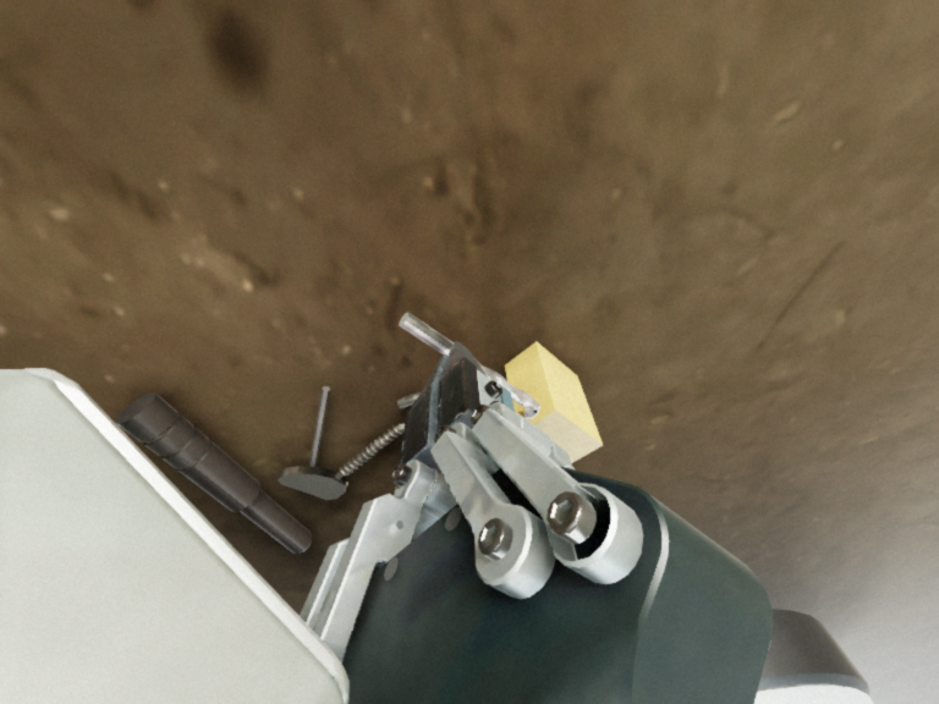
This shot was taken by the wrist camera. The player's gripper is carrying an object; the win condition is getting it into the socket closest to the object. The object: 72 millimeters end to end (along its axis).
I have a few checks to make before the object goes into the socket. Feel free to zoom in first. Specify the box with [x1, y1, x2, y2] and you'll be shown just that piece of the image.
[460, 340, 590, 470]
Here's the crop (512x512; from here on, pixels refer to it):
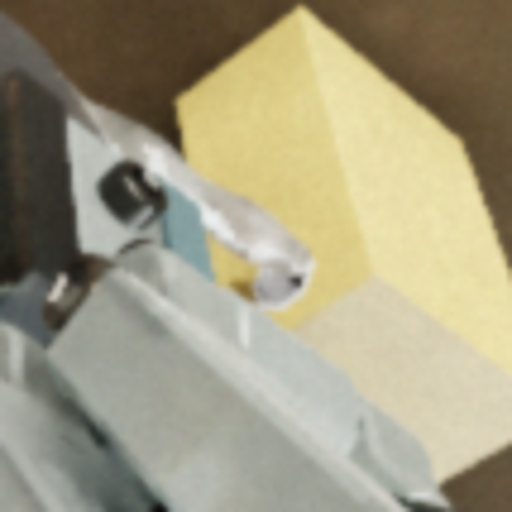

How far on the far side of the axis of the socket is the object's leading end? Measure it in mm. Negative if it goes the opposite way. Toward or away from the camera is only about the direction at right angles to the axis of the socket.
-2

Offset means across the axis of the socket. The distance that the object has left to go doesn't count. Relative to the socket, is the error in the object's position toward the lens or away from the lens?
Toward the lens

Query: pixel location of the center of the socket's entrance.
(282, 276)

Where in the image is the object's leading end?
(292, 260)

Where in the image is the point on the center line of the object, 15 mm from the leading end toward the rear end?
(201, 199)

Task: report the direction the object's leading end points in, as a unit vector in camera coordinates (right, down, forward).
[0.73, 0.50, 0.47]

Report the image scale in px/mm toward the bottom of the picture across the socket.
8.7

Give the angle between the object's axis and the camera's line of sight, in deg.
51

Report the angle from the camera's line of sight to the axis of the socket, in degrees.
50

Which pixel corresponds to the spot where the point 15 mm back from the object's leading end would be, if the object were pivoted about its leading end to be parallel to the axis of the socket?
(204, 196)

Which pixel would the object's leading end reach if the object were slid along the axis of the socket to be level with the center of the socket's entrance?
(303, 268)
